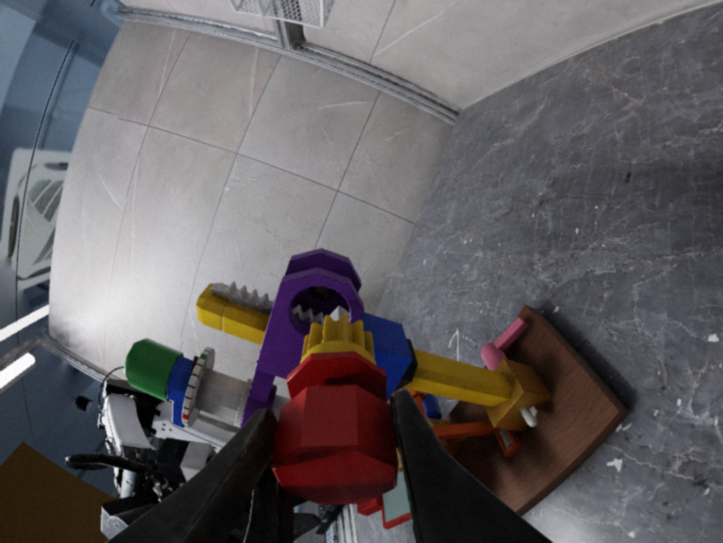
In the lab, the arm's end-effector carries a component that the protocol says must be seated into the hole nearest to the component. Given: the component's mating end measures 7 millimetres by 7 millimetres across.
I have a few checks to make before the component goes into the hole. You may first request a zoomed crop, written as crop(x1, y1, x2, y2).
crop(290, 230, 430, 370)
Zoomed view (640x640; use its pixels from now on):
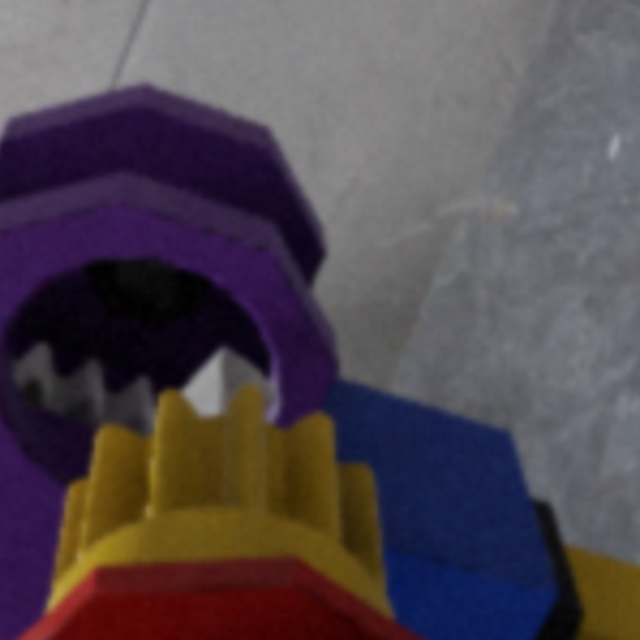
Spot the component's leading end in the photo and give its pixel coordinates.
[227, 371]
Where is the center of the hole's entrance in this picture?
[150, 267]
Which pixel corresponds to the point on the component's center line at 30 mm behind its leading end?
[222, 566]
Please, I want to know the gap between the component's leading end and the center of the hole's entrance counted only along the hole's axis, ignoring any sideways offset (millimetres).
32 mm
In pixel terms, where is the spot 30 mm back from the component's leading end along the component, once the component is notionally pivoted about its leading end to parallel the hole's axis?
[228, 553]
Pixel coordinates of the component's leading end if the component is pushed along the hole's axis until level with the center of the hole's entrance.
[228, 235]
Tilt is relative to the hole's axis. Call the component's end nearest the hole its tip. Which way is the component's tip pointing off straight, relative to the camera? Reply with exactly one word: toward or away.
toward
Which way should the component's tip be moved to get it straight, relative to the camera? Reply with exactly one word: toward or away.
away
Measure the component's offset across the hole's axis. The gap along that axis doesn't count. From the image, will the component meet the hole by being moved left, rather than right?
Yes
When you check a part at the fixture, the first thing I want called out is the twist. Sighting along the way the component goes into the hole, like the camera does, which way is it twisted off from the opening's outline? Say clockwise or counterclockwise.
clockwise
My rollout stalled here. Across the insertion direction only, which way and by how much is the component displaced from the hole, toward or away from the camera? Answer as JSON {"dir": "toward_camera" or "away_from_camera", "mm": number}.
{"dir": "toward_camera", "mm": 5}
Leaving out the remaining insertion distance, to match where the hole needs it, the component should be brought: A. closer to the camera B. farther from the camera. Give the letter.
B
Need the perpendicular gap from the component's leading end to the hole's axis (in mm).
10 mm
